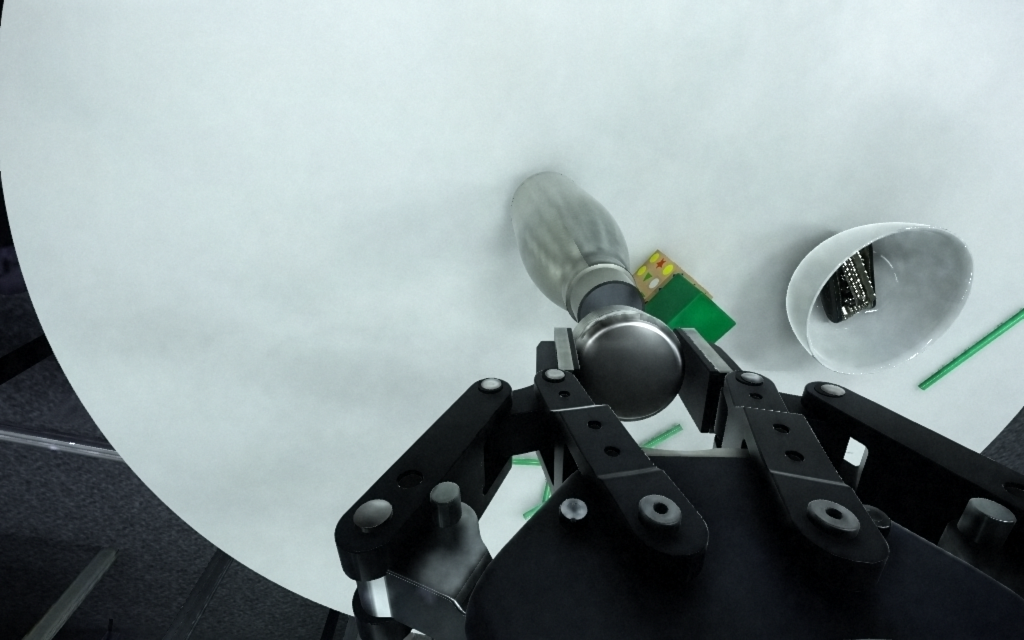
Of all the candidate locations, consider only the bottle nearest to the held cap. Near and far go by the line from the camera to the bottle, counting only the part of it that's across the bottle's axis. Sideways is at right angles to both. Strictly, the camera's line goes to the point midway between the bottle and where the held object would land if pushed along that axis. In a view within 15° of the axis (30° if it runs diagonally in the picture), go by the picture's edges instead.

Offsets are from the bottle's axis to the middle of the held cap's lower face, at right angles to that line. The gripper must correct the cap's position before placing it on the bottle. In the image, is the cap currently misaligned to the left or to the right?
To the left
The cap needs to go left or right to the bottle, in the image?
Right
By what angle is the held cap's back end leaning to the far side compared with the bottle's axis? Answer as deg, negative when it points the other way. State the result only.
-18.9
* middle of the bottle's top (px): (611, 312)
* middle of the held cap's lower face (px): (615, 353)
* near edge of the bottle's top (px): (595, 285)
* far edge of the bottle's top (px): (626, 338)
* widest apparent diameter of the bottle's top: 71 px
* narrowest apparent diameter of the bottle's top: 59 px
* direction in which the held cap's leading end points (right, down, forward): [0.05, -0.14, 0.99]
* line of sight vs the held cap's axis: 16.3°
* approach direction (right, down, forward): [-0.06, -0.44, 0.90]
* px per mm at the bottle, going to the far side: 1.9
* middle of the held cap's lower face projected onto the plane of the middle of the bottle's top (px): (596, 319)
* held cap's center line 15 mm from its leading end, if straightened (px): (626, 374)
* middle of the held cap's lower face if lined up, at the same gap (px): (632, 346)
